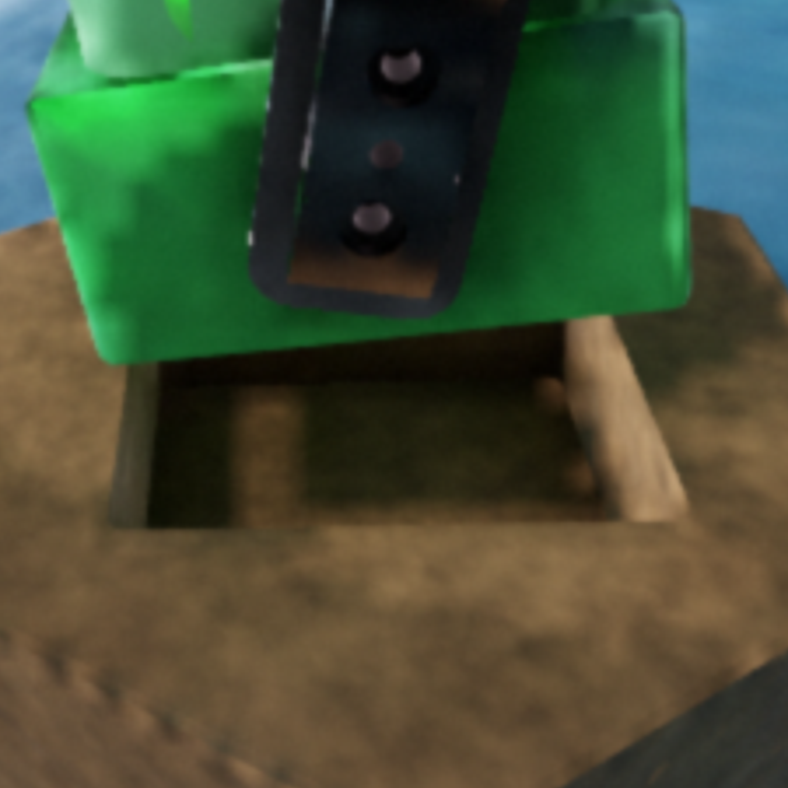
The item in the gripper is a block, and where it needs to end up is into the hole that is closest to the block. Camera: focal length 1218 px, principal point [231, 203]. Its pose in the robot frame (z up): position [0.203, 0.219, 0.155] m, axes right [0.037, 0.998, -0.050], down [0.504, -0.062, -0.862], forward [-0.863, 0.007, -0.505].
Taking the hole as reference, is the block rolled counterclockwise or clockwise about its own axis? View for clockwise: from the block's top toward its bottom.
Clockwise
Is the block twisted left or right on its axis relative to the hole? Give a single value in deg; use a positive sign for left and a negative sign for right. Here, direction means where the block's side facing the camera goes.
3
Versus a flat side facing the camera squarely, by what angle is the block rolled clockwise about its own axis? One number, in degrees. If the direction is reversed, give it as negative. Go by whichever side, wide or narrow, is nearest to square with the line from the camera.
3
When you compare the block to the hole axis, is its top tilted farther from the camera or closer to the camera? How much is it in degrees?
Closer, 1°
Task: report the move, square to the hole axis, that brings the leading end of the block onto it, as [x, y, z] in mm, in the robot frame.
[6.7, -0.9, 0.0]
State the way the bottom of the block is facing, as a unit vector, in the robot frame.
[0.00, 0.13, -0.99]
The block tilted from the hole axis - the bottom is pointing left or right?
Right
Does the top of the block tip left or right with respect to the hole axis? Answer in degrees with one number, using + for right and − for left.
-8
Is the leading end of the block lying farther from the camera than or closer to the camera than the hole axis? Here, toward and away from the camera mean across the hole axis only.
Farther
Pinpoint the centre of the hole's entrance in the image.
[374, 358]
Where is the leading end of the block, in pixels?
[375, 199]
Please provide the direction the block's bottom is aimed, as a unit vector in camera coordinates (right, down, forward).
[0.18, 0.85, 0.50]
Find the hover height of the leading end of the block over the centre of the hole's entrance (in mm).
21.6 mm
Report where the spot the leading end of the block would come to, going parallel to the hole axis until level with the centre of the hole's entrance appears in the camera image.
[374, 329]
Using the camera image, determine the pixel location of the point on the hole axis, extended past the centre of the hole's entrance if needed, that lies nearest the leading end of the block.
[375, 225]
